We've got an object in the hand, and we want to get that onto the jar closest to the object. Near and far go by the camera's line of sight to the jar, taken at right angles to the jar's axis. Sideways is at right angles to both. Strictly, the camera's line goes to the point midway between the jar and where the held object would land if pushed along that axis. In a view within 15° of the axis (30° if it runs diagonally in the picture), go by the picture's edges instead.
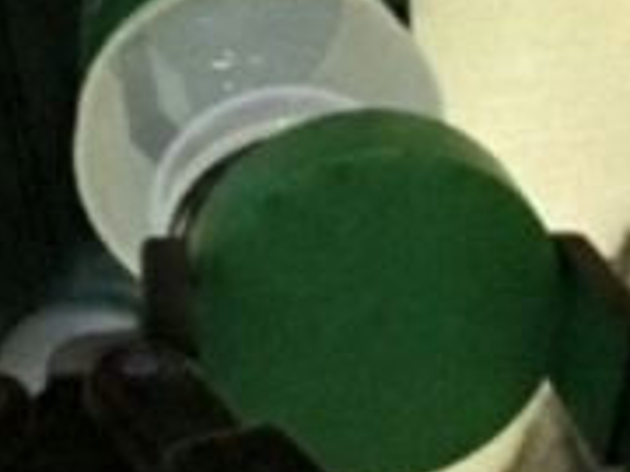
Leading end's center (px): [362, 281]
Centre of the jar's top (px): [296, 254]
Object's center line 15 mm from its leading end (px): [378, 325]
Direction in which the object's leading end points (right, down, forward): [0.00, -0.42, 0.91]
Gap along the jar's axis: 18.8 mm
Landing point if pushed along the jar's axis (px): [339, 224]
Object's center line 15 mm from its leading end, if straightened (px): [383, 334]
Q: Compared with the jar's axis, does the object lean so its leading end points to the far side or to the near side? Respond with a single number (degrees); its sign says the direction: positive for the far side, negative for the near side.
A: 7.1
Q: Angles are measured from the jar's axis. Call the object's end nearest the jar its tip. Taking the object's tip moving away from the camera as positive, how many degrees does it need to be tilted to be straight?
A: -7.1°
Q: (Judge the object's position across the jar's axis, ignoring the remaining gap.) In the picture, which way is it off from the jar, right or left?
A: right
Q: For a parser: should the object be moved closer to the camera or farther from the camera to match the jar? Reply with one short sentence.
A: It should be moved farther from the camera.
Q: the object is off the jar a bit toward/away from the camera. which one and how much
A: toward, 3.0 mm
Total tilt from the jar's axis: 7.1°
